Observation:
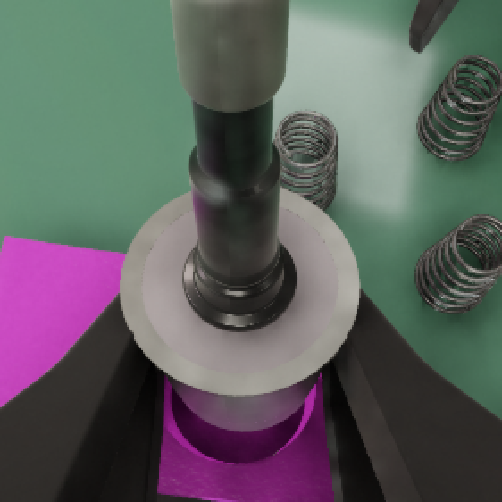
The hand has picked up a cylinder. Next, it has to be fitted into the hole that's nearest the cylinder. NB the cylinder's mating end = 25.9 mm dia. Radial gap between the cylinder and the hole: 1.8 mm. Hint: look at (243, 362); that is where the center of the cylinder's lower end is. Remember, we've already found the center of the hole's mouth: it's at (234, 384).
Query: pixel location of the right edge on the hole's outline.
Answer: (316, 385)
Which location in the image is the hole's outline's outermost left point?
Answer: (153, 380)
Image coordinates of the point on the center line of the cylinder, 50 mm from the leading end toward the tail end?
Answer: (236, 209)
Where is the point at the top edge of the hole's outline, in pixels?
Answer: (236, 307)
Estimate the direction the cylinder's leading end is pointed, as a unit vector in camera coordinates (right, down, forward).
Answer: [-0.04, 0.67, 0.74]
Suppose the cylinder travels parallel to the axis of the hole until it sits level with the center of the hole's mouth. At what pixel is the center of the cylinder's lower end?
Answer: (244, 371)
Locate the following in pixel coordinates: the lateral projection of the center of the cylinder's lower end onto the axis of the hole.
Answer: (232, 377)
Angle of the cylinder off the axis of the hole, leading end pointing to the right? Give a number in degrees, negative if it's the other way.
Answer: 0
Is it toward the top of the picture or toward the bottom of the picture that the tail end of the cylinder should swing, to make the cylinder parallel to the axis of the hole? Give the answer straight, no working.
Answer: Down
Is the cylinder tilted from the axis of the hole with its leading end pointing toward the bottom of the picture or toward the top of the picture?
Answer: Down
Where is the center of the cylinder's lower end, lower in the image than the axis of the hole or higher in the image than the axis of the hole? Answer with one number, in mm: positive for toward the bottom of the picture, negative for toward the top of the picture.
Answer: -2.6
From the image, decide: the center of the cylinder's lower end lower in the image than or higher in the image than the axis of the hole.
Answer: Higher
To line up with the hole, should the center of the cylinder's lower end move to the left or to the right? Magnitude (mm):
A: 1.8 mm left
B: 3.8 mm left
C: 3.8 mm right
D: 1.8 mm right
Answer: A
